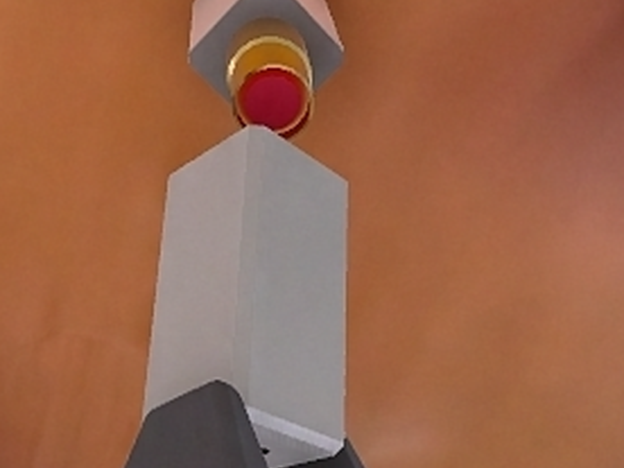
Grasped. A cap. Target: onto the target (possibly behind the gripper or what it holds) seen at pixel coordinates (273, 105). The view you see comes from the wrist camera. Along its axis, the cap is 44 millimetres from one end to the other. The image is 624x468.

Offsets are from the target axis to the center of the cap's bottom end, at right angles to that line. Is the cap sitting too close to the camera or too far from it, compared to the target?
Too far
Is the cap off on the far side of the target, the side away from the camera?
Yes
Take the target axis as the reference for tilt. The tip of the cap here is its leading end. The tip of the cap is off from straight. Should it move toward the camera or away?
away
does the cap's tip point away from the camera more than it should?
no
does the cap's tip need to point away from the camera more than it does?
yes
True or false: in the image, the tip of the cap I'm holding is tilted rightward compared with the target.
True
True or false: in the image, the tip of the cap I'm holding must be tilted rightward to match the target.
False
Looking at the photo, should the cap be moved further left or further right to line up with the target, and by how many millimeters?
Further right, 3.7 mm
